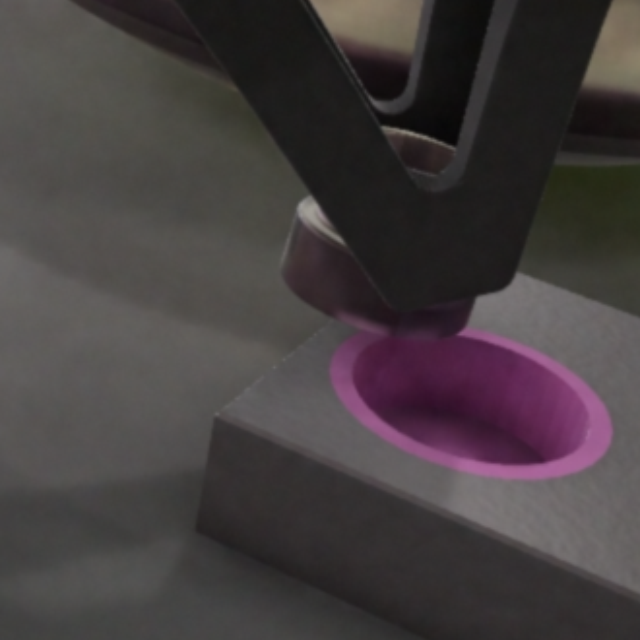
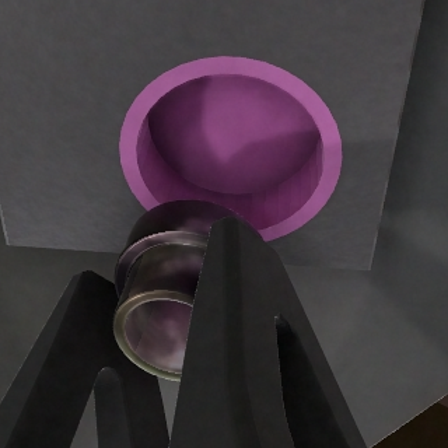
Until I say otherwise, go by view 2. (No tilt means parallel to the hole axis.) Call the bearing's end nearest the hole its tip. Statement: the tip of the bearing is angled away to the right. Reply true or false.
true

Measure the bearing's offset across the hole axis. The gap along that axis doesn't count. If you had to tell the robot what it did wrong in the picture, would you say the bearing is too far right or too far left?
I'd say it's too far left.

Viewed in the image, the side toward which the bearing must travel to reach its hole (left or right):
Right

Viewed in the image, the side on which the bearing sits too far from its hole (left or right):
Left

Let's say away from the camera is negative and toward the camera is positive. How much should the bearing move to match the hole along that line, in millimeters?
+16.9 mm

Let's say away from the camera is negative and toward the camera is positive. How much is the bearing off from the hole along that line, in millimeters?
-16.9 mm

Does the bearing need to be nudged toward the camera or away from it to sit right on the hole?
Toward it

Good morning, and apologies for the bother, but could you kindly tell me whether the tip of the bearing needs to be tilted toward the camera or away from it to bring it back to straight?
Toward

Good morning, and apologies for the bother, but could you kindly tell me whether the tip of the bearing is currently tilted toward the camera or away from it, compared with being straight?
Away

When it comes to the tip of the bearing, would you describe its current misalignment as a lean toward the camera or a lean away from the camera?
Away
